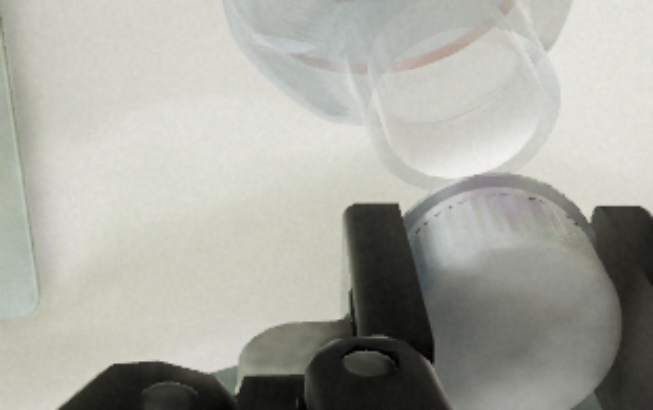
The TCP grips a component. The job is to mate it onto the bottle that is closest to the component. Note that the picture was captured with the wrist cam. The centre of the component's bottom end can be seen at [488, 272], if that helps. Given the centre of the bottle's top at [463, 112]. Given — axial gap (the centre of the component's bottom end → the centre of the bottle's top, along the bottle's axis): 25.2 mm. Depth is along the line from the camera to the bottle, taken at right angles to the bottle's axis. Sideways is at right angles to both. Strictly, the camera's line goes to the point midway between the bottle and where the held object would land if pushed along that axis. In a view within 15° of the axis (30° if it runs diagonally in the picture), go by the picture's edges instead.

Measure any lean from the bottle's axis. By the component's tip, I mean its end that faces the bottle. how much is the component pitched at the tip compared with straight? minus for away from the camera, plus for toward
-14°
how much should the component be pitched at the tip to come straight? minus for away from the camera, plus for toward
+14°
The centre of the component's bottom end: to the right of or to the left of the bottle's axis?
Left
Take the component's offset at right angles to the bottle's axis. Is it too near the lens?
No
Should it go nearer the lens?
Yes
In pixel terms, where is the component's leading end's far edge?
[524, 359]
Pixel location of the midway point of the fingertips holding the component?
[485, 272]
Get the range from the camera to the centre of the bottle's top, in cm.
18.8 cm
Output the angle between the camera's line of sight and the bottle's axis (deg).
36°
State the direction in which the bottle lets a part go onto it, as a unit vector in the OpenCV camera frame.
[-0.09, -0.57, 0.81]
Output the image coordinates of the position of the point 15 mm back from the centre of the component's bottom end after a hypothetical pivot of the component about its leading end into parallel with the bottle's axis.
[520, 354]
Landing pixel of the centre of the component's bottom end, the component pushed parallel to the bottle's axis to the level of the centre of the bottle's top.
[444, 158]
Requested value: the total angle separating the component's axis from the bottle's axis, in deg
14°
